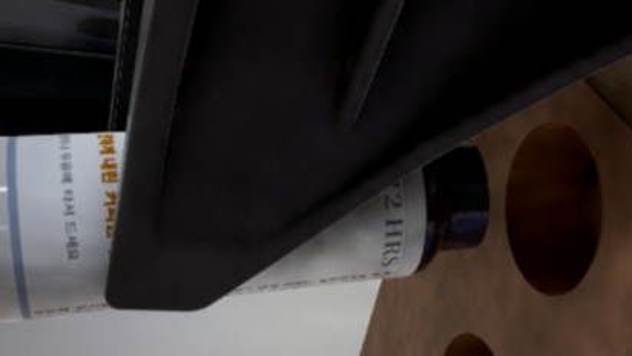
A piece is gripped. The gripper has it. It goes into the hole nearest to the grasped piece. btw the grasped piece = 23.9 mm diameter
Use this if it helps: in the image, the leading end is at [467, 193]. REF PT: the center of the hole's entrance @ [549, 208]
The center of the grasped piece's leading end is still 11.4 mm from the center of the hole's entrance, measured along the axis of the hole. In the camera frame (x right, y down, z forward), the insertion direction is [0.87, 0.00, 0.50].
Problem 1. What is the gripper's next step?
Swing the piece's back end 4.4° up in the image and 6.4° closer to the camera, pivoting on its leading end. Move the piece 2 mm down in the image and 6 mm closer to the camera. Then guide it straight in.
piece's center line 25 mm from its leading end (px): [310, 205]
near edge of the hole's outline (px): [602, 209]
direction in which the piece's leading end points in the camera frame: [0.91, -0.08, 0.40]
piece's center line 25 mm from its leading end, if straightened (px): [314, 192]
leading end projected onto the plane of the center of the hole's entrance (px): [528, 193]
